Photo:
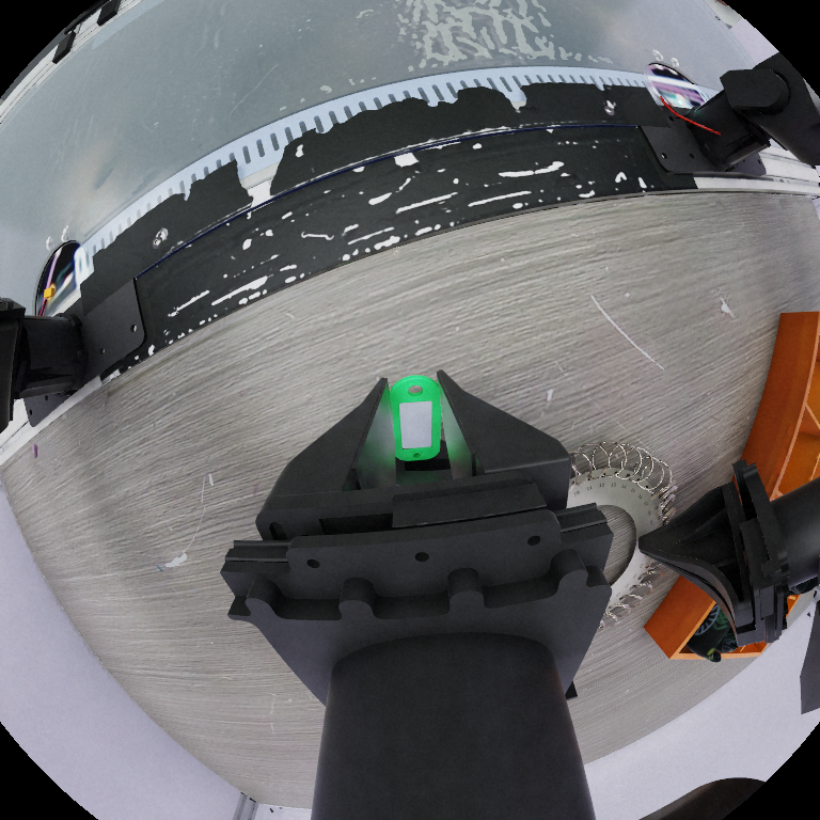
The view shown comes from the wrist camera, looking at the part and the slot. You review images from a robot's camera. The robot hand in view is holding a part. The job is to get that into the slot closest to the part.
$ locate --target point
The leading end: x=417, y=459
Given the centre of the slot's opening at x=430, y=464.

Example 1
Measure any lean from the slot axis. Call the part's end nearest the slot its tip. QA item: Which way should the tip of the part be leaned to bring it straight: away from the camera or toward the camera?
The tip should be leaned 2° away from the camera.

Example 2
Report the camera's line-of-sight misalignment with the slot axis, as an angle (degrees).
38°

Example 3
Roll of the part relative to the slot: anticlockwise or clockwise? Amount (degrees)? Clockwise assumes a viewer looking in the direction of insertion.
anticlockwise, 3°

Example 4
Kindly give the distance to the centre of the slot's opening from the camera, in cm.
17.9 cm

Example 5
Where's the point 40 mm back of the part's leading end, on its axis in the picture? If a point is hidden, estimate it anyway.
x=415, y=395

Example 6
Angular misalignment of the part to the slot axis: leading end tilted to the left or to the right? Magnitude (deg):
right, 1°

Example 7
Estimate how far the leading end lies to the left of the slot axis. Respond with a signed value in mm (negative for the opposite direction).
6.8

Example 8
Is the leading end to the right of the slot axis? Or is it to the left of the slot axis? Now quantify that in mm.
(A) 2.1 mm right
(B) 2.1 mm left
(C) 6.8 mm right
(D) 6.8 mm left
D

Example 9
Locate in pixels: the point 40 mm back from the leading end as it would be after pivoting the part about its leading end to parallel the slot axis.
x=416, y=397

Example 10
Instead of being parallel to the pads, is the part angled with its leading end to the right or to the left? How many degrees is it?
left, 6°

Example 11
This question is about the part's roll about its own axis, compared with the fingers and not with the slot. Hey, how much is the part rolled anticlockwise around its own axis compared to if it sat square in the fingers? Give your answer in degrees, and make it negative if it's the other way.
2

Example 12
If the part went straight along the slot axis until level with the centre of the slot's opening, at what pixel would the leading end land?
x=417, y=465

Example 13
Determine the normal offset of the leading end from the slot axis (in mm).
6.8 mm
